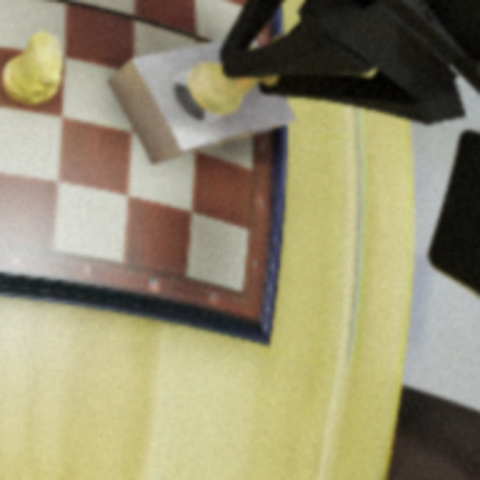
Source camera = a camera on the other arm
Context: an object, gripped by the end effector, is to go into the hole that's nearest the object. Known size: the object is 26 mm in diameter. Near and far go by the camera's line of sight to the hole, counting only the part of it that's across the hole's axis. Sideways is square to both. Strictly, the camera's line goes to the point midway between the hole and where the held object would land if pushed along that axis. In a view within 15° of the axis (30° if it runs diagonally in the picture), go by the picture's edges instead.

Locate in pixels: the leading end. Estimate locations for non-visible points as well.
(208, 91)
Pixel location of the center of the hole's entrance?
(200, 95)
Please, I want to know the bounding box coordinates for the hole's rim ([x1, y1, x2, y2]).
[173, 70, 225, 121]
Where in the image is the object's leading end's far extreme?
(221, 84)
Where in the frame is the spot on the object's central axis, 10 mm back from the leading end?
(223, 84)
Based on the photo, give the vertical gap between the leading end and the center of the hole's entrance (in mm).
7.6 mm
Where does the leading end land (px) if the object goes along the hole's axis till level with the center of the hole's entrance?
(200, 96)
